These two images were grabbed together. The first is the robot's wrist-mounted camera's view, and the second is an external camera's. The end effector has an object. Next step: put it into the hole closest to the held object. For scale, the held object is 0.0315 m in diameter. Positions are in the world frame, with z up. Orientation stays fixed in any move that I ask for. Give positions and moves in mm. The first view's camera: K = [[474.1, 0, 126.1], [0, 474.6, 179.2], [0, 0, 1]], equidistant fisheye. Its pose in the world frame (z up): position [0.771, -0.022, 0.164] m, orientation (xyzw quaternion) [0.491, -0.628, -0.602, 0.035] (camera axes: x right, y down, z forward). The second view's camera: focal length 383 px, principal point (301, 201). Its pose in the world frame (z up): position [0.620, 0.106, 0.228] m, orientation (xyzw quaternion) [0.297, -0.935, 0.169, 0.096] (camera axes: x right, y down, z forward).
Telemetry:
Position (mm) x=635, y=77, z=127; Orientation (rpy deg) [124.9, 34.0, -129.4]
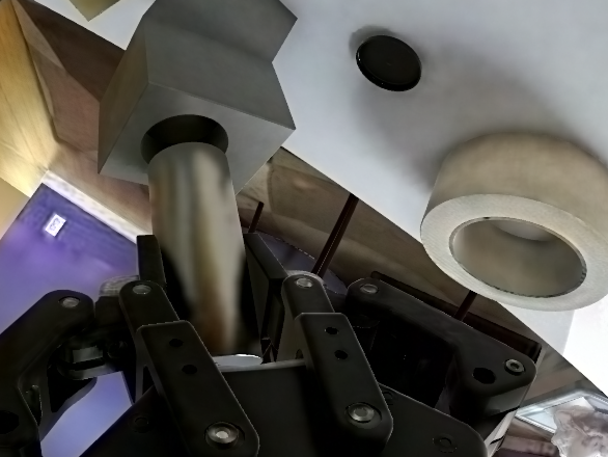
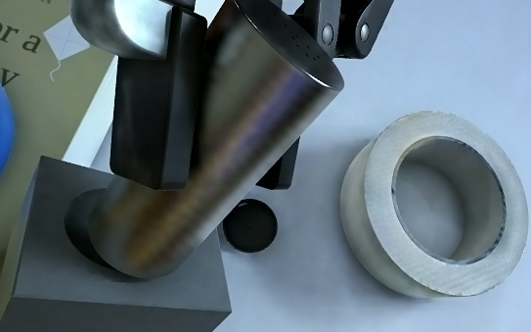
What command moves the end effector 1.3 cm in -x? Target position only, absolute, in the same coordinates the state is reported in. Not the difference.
x=622, y=77, z=127

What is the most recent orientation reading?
[124.9, 34.0, -129.4]

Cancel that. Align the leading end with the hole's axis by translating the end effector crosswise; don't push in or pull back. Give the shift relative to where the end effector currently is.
x=7, y=-2, z=-1
